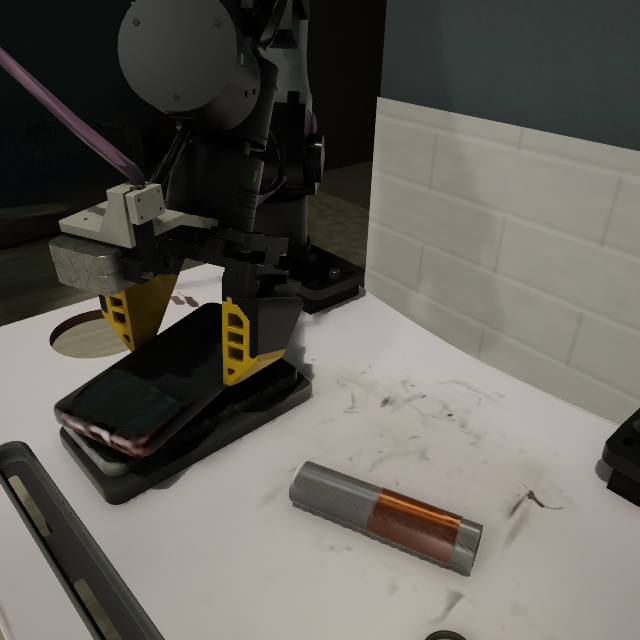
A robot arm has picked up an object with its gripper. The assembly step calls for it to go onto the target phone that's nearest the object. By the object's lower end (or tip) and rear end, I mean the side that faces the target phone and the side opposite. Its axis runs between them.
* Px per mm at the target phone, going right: 1.5
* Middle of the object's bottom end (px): x=183, y=372
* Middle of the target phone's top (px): x=186, y=389
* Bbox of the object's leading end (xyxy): [48, 310, 288, 462]
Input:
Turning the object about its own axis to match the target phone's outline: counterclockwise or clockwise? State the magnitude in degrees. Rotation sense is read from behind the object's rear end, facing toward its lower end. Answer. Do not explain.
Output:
19° clockwise
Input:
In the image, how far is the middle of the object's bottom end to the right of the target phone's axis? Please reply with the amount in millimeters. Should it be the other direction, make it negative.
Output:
-1
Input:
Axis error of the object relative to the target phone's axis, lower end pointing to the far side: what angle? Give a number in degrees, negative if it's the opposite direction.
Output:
-1
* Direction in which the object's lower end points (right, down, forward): [-0.02, 0.87, 0.49]
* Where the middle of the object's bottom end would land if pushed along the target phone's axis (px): x=185, y=390
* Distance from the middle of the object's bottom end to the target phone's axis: 1 mm
